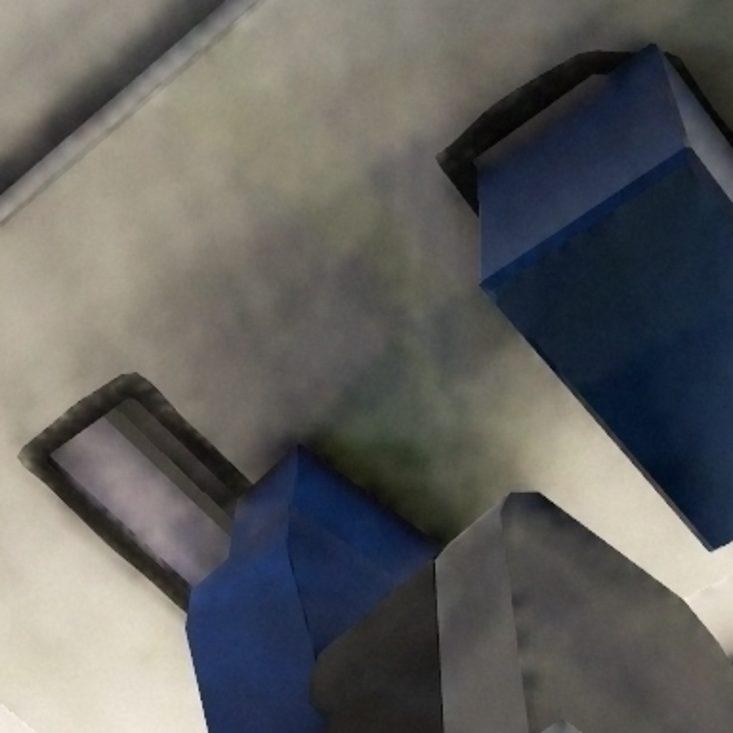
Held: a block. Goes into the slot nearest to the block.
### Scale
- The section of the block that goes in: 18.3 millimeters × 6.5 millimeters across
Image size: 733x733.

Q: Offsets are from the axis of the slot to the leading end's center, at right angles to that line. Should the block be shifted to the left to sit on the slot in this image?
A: Yes
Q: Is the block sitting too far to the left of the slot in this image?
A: No
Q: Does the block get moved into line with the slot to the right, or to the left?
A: left
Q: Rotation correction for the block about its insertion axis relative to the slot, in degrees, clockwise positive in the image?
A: +9
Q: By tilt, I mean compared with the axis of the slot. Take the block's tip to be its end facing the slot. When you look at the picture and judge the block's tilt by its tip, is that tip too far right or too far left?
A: The tip is too far left.
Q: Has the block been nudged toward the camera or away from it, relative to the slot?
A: Toward it
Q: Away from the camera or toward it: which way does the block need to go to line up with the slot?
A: away
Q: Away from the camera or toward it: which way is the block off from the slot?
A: toward
